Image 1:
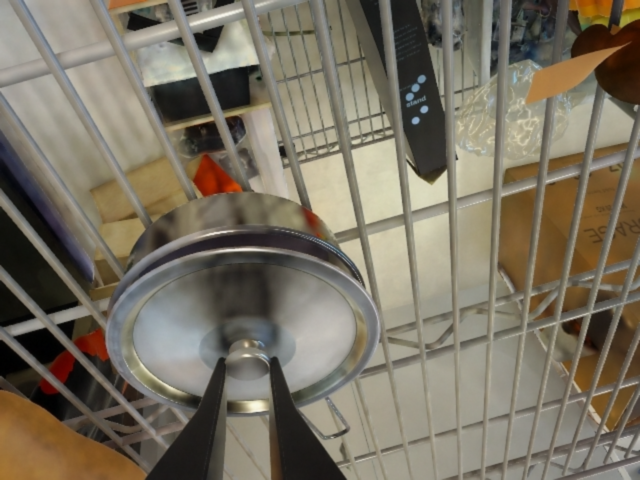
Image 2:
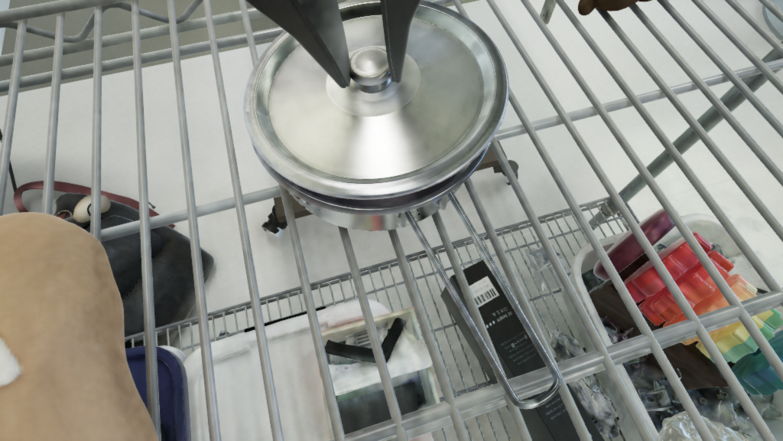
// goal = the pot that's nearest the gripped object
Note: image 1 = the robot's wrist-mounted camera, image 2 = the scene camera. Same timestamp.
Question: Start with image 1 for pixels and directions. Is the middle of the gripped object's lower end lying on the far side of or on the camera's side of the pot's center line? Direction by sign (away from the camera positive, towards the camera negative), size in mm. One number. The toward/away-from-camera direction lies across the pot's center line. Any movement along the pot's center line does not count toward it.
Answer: -0.3
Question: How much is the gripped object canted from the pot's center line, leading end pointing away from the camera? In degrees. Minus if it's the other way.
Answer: 1
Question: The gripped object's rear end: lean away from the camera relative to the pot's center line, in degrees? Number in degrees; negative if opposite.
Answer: -1
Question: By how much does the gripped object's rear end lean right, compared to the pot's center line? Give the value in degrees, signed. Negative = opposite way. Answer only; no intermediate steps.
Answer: -5
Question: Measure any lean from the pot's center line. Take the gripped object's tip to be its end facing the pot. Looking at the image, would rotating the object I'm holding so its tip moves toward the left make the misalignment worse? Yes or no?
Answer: No
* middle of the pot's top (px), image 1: [243, 325]
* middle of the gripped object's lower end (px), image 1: [247, 339]
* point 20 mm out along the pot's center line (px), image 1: [248, 369]
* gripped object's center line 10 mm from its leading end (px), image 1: [248, 361]
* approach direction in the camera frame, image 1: [-0.19, -0.67, 0.72]
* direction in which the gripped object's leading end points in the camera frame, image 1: [-0.11, -0.67, 0.74]
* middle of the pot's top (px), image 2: [372, 102]
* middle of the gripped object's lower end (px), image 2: [374, 89]
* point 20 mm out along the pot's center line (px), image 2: [370, 63]
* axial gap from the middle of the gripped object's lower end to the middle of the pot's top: 7.0 mm
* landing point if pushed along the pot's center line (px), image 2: [375, 102]
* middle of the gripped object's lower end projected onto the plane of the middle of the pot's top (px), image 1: [246, 324]
